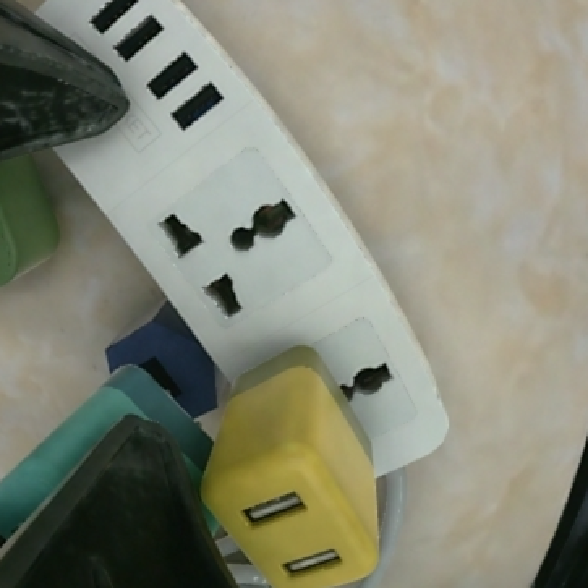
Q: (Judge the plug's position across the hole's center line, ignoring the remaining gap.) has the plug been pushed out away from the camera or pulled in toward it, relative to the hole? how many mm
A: pulled in toward the camera, 3.5 mm
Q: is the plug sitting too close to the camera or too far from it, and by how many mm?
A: too close to the camera, 3.5 mm
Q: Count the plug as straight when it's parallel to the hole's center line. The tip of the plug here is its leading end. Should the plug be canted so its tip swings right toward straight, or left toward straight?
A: Left
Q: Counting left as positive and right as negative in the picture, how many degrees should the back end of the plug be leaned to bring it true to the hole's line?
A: -5°
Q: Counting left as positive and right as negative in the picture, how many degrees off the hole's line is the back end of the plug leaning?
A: 5°
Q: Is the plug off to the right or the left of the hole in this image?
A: The right
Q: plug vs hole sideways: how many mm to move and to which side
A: 9.3 mm, left
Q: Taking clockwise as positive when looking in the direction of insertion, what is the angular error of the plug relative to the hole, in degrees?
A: -12°
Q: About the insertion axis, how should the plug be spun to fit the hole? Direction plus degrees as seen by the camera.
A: CW 12°
